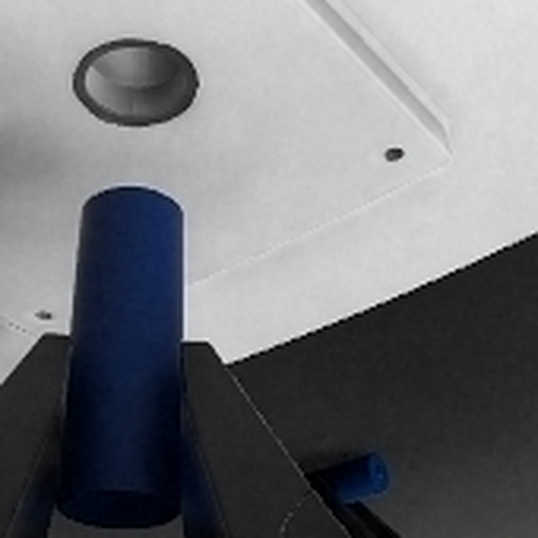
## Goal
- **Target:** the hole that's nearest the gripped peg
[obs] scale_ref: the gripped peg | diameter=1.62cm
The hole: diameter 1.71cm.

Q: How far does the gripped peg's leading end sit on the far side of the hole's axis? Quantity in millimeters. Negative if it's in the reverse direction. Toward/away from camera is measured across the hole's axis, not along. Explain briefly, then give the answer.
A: Leading end at (132, 215), hole at (135, 84)
Gap along the axis ≈ 21.7 mm
Pushed straight in, it lands at (136, 114)
Its miss has a component of 29.7 px away from the camera
Scale that way ≈ 4.01 px/mm
Offset = 29.7 / 4.01 = 7.4 mm
So: 7.4
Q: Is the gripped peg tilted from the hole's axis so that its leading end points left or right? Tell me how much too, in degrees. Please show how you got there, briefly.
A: Leading end at (132, 215)
30 mm back along its center line: (124, 385)
If it were straight, that would be at (125, 385)
The difference has a component of 1.9 px left
At about 7.27 px/mm, that's 1.9 / 7.27 = 0.3 mm
Its back end leans asin(0.3 / 30) = 1° that way, so its leading end points right
So: 1 degree right
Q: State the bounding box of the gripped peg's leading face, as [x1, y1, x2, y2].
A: [81, 184, 183, 243]
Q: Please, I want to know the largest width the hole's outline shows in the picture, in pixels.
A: 102
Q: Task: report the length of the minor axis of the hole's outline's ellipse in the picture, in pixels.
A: 71
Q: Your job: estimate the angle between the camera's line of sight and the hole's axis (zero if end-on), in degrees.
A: 46
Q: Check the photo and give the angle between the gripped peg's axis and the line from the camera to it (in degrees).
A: 54
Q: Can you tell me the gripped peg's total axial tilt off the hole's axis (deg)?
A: 1
